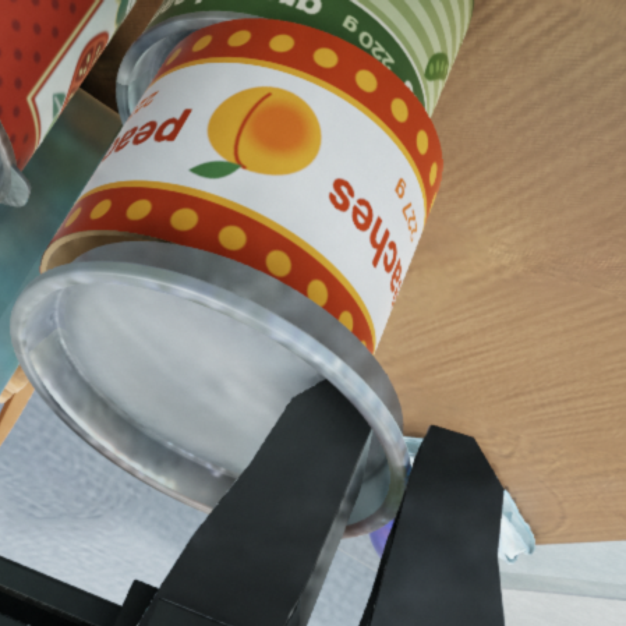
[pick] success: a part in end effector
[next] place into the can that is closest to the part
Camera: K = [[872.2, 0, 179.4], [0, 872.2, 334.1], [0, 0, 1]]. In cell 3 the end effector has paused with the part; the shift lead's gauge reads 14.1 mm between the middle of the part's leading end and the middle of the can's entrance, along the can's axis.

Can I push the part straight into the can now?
No. Swing the part's rear end 6° away from the camera, pivoting on its leading end. Shift the part 7.0 mm left and 23.6 mm away from the camera. Then slide it straight in.

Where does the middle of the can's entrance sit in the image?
[192, 341]

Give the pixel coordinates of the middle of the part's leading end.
[219, 376]

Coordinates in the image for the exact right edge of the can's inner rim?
[340, 415]

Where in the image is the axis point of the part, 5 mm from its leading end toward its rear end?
[207, 401]

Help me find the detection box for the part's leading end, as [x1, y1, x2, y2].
[55, 239, 405, 484]

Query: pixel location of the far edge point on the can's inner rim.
[168, 395]

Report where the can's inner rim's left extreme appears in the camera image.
[45, 269]

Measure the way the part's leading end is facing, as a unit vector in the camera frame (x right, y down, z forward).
[0.42, -0.75, 0.51]

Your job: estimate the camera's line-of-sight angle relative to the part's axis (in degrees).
60

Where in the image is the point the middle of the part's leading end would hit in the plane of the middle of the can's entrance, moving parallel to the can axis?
[253, 307]
